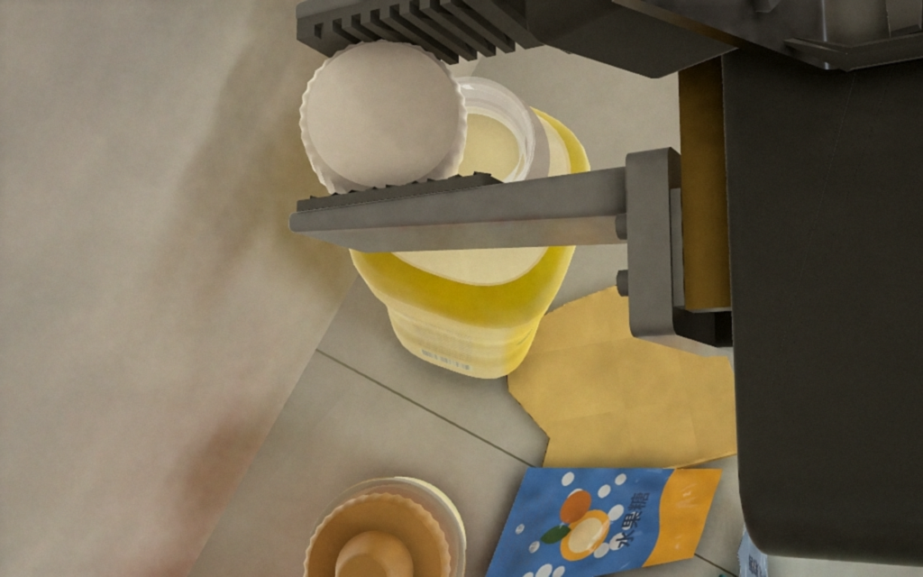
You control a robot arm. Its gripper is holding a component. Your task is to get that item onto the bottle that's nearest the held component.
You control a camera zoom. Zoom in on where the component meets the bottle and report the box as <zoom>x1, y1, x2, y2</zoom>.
<zoom>250, 0, 720, 470</zoom>
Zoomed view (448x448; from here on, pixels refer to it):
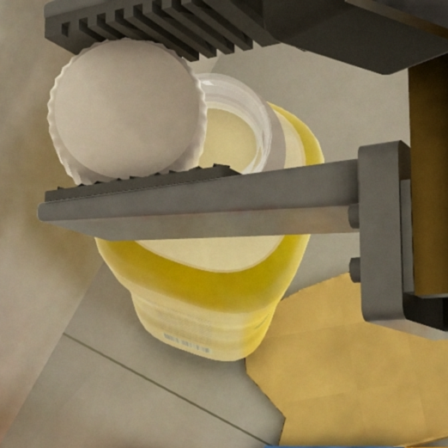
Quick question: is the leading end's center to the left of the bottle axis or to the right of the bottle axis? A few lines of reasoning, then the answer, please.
Leading end at [130, 134], bottle at [208, 130]
Gap along the axis ≈ 4.4 mm
Pushed straight on, it lands at [132, 140]
Its miss has a component of 77.3 px to the left
Scale that way ≈ 4.82 px/mm
Offset = 77.3 / 4.82 = 16.0 mm
=> Left
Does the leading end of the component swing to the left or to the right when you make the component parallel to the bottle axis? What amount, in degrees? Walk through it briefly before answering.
Leading end at [130, 134]
10 mm back along its center line: [128, 117]
If it were straight, that would be at [126, 117]
The difference has a component of 2.0 px to the right
At about 5.2 px/mm, that's 2.0 / 5.2 = 0.4 mm
Its back end leans asin(0.4 / 10) = 2° that way, so its leading end points to the left
=> 2 degrees right
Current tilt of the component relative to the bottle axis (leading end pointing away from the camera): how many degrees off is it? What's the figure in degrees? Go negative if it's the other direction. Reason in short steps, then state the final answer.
Leading end at [130, 134]
10 mm back along its center line: [128, 117]
If it were straight, that would be at [126, 117]
The difference has a component of 0.8 px nearer to the camera
At about 4.97 px/mm, that's 0.8 / 4.97 = 0.2 mm
Its back end leans asin(0.2 / 10) = 1° that way, so its leading end points further from the camera
=> 1
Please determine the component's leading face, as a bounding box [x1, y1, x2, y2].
[55, 63, 205, 206]
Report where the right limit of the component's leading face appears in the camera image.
[204, 125]
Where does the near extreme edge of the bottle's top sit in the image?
[217, 189]
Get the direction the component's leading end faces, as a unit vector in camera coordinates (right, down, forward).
[-0.03, 0.16, 0.99]
